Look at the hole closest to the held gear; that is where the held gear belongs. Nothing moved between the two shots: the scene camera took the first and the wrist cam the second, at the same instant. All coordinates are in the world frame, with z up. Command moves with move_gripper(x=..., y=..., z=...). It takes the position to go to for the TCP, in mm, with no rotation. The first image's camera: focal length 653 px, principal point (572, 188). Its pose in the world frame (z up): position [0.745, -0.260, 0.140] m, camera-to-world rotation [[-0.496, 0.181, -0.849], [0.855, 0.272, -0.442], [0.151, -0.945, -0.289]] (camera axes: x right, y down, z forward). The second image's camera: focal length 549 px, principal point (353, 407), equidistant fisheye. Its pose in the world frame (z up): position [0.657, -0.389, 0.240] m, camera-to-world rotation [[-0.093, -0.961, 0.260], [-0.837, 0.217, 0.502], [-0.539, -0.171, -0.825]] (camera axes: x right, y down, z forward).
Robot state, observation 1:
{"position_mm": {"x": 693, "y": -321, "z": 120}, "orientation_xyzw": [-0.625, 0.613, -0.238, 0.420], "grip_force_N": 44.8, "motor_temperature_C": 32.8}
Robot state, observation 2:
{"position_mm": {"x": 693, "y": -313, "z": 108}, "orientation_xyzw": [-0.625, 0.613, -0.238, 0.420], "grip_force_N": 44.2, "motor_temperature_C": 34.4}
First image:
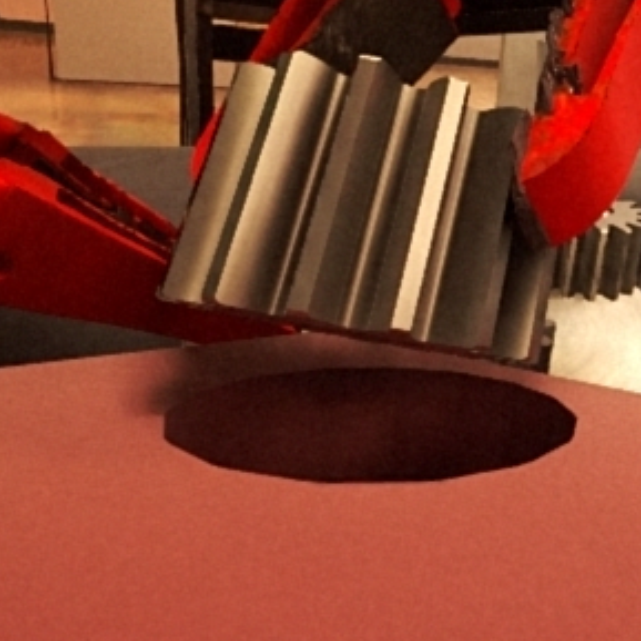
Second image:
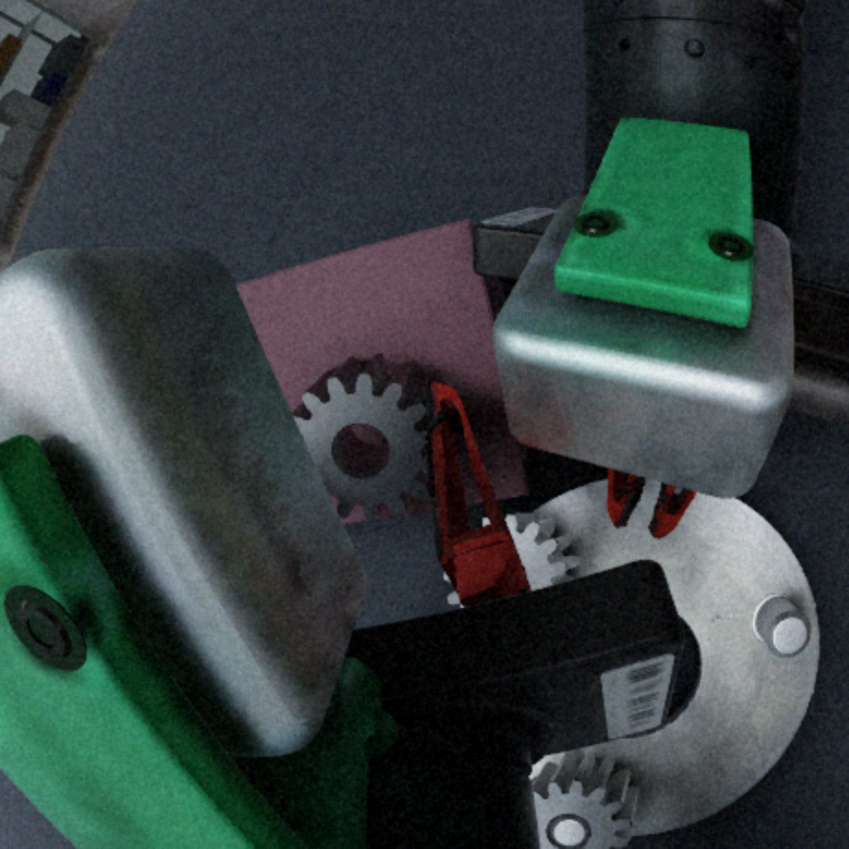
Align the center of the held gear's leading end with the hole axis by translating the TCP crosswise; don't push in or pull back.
move_gripper(x=692, y=-309, z=109)
